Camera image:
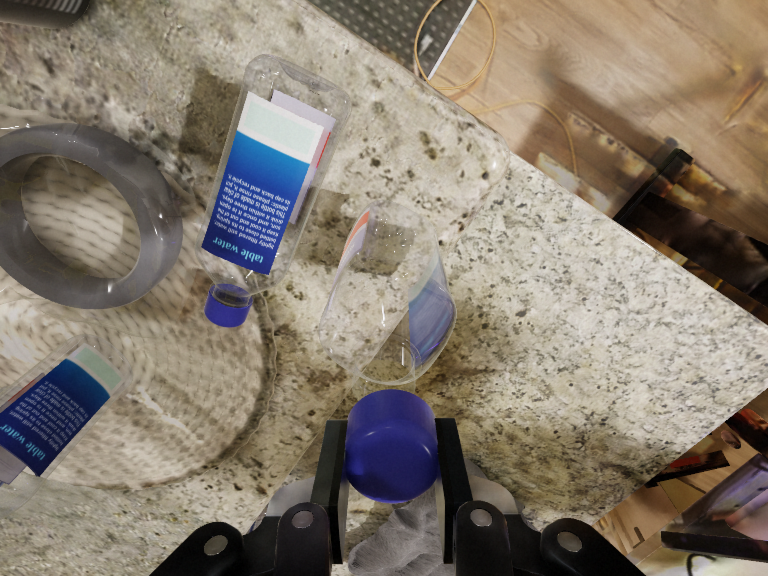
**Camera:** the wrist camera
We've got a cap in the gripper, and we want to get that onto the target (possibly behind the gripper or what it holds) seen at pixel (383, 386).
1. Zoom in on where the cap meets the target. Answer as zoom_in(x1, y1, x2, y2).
zoom_in(300, 310, 510, 520)
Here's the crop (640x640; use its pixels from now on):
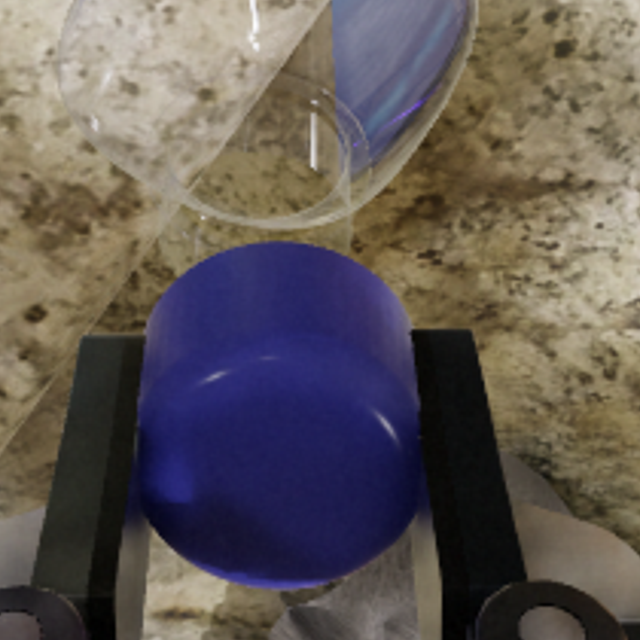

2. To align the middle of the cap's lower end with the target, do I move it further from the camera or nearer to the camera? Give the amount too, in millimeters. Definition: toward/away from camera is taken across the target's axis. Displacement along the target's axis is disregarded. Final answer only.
Further, 2.0 mm

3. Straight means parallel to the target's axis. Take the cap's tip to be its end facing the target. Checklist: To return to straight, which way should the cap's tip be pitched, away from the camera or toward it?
The tip should be pitched 8° toward the camera.

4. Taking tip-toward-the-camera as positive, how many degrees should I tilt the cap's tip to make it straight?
8 degrees

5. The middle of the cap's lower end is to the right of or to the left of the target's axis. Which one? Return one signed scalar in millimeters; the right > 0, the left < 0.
+3.6

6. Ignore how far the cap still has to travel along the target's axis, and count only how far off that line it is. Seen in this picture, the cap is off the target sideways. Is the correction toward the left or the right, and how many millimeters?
Toward the left, 3.6 mm
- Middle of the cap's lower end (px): (279, 361)
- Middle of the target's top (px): (254, 233)
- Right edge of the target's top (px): (352, 236)
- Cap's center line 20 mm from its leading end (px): (279, 486)
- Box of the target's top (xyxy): [157, 152, 351, 308]
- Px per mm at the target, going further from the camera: 6.2
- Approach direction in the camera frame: [0.03, -0.43, 0.90]
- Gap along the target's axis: 25.0 mm
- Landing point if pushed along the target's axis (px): (282, 221)
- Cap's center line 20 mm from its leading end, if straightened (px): (276, 507)
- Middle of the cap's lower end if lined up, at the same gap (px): (247, 373)
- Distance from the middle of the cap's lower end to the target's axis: 4.1 mm
